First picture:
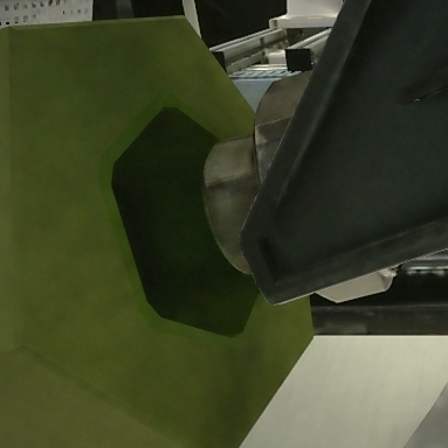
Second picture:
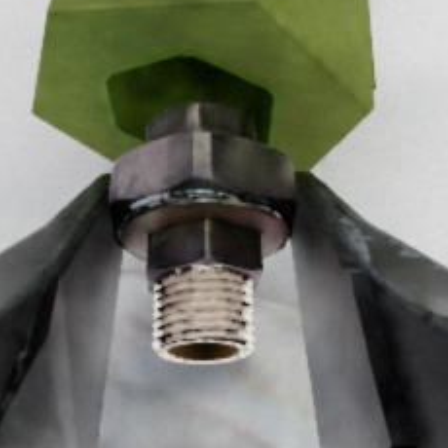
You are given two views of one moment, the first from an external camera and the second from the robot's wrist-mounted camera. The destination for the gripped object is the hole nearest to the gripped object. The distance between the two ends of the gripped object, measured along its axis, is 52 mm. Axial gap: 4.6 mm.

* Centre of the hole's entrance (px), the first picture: (204, 223)
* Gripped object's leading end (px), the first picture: (235, 212)
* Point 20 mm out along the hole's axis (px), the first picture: (298, 199)
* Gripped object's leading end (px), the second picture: (203, 129)
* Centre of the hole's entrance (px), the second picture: (190, 113)
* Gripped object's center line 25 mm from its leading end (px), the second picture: (203, 223)
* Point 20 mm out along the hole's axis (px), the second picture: (177, 183)
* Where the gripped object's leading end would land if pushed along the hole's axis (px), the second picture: (205, 113)
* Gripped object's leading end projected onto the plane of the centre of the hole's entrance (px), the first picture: (215, 217)
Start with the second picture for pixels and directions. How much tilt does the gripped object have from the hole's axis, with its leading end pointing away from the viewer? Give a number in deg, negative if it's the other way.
1
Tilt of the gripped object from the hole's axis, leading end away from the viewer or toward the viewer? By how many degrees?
1° away
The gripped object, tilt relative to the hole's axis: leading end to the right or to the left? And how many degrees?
8° left
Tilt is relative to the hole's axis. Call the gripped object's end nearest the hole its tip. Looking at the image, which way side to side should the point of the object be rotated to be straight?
Right
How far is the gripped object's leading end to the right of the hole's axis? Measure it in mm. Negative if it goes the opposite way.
3.7
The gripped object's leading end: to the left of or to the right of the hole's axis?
Right
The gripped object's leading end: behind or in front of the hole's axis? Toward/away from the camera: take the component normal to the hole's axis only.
In front
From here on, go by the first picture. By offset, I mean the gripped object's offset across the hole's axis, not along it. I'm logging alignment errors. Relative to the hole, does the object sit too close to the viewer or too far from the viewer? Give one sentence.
It sits too far from the viewer.
